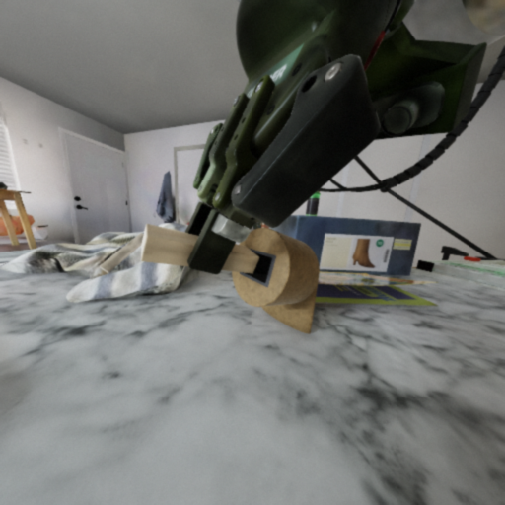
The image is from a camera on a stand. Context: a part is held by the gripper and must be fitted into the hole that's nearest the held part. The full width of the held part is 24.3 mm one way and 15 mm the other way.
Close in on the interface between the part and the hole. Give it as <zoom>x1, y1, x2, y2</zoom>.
<zoom>110, 190, 280, 360</zoom>
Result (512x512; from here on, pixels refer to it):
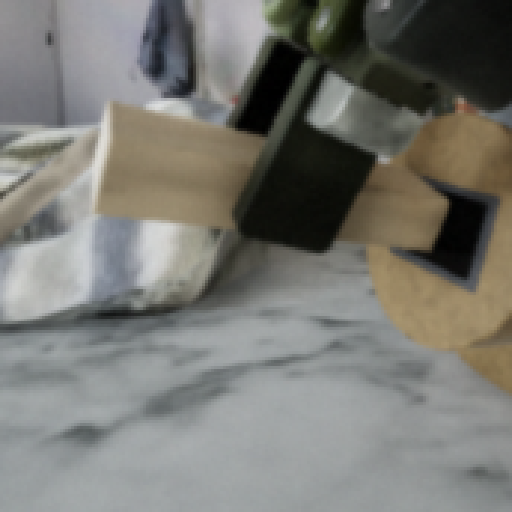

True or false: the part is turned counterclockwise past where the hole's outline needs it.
False

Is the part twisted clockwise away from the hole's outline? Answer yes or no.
Yes

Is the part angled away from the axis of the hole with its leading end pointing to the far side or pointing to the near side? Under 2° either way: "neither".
Near side

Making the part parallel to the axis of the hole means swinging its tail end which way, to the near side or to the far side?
Near side

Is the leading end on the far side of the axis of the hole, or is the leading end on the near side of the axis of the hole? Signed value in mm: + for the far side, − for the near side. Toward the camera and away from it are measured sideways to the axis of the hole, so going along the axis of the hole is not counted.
5.6

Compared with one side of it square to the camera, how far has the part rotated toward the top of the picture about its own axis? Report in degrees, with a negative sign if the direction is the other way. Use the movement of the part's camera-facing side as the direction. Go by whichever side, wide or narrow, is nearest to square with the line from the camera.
-20
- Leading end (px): (419, 207)
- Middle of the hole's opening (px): (439, 227)
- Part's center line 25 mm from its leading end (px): (340, 194)
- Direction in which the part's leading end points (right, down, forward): [0.79, 0.16, 0.59]
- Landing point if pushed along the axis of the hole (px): (427, 209)
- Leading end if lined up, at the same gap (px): (430, 226)
